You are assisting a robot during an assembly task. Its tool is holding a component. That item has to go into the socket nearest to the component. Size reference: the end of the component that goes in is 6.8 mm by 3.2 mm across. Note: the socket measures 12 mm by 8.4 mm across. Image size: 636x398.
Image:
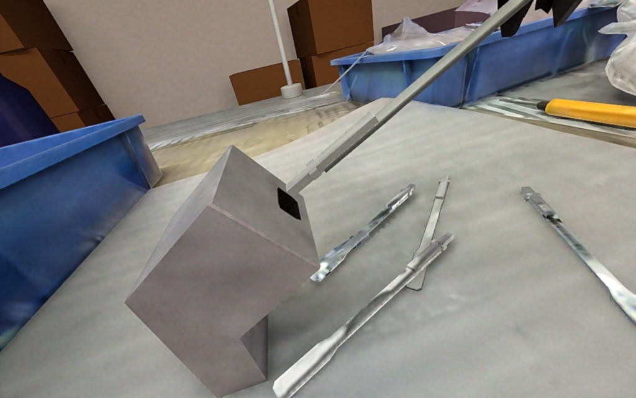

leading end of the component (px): [289, 191]
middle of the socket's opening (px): [288, 203]
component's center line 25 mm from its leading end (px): [356, 133]
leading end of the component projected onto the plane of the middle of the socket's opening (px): [276, 204]
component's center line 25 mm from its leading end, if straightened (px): [351, 126]

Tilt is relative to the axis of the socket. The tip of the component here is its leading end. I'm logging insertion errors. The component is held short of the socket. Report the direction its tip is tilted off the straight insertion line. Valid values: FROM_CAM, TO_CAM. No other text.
TO_CAM

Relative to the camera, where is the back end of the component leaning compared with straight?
Away from the camera

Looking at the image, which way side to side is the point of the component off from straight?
Left

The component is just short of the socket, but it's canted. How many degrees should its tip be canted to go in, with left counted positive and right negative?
-5°

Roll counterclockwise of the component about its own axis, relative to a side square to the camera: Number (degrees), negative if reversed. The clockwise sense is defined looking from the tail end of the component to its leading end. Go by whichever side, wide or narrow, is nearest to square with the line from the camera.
+27

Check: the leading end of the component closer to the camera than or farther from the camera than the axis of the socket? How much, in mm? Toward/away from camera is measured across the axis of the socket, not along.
7 mm closer

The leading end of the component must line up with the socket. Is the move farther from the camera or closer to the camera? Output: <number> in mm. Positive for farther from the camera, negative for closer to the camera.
+7

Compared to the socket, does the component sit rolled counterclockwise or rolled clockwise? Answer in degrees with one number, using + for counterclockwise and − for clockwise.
+2
